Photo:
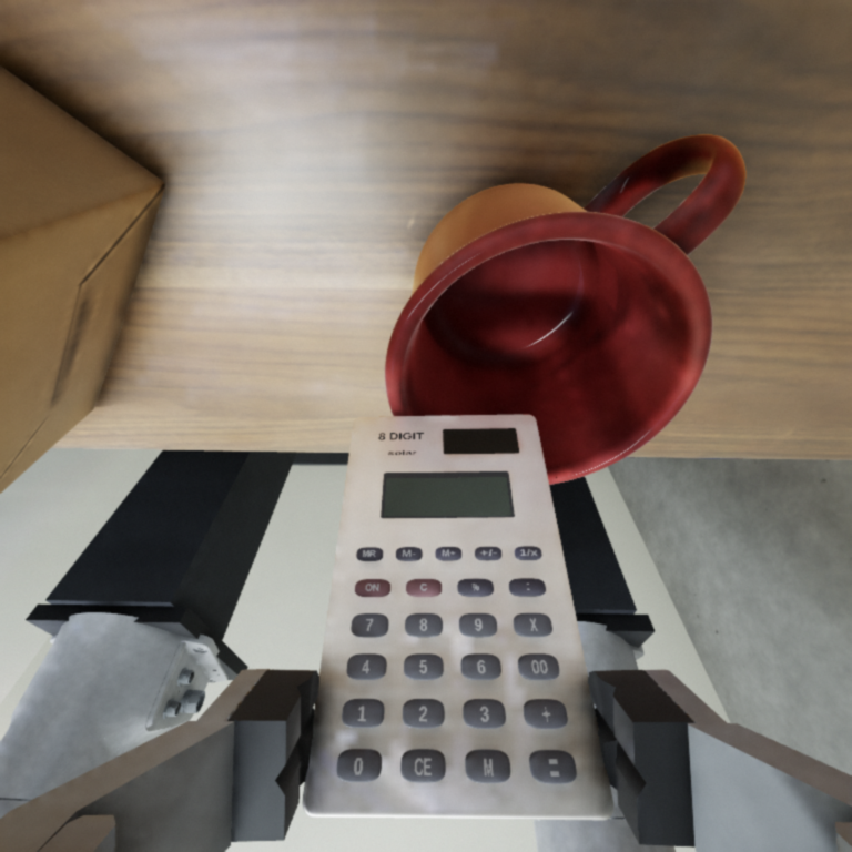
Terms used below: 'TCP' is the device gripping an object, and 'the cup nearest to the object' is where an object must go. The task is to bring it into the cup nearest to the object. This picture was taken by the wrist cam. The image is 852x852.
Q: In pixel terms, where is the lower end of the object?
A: (445, 419)
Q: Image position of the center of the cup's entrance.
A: (539, 390)
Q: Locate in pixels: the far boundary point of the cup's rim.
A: (545, 480)
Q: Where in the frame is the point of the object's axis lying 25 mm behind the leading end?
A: (446, 493)
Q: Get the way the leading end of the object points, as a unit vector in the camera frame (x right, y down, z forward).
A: [0.02, -0.82, 0.57]
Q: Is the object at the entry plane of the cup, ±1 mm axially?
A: Yes
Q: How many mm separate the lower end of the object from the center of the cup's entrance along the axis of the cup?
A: 1 mm
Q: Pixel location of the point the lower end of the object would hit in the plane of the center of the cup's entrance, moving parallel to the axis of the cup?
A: (445, 417)
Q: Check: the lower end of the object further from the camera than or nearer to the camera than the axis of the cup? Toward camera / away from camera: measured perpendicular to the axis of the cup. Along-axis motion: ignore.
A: Further
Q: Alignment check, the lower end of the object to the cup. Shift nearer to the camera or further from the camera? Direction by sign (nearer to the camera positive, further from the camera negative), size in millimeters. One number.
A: 4
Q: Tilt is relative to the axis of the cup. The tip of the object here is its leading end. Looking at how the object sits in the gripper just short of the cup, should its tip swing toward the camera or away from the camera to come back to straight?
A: Its tip should swing 14° away from the camera.
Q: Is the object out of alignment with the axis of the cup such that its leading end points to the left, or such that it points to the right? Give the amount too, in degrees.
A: 4° right
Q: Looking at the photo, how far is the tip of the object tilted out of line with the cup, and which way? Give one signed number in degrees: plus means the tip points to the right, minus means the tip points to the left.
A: 4°
